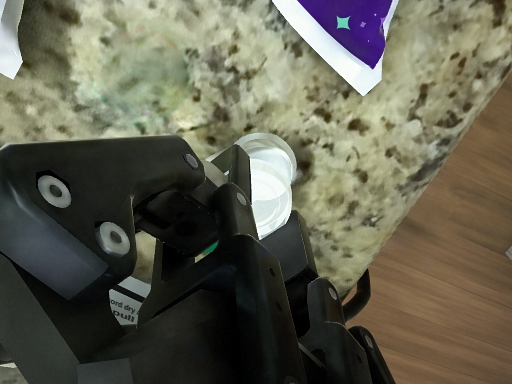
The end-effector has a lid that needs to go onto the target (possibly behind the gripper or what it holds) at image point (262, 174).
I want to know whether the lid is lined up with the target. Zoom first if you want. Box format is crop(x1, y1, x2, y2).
crop(160, 100, 310, 250)
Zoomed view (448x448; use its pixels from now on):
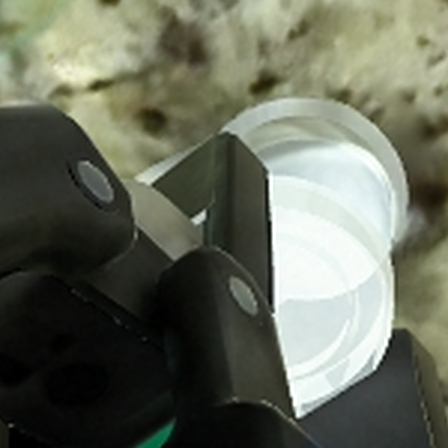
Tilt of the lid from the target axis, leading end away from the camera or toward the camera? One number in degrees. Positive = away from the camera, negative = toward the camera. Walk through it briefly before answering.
If it were straight, the lid would be seen about 29° from end-on
It's seen about 31° from end-on
Its back end leans 31 - 29 = 2° away from the camera, so its leading end points toward the camera
So: -2
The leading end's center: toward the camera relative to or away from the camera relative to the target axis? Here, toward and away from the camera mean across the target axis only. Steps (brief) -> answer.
Leading end at (268, 287), target at (304, 221)
Gap along the axis ≈ 22.3 mm
Pushed straight on, it lands at (262, 212)
Its miss has a component of 13.6 px toward the camera
Scale that way ≈ 6.3 px/mm
Offset = 13.6 / 6.3 = 2.2 mm
So: toward
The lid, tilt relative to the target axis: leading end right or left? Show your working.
Leading end at (268, 287)
10 mm back along its center line: (265, 329)
If it were straight, that would be at (271, 326)
The difference has a component of 6.0 px left
At about 8.25 px/mm, that's 6.0 / 8.25 = 0.7 mm
Its back end leans asin(0.7 / 10) = 4° that way, so its leading end points right
So: right
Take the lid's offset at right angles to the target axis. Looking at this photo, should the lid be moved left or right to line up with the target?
It should be moved right.
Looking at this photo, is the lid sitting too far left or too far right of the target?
It's sitting too far left.
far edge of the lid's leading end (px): (280, 389)
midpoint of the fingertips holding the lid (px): (272, 284)
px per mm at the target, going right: 7.0
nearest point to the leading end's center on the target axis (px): (315, 296)
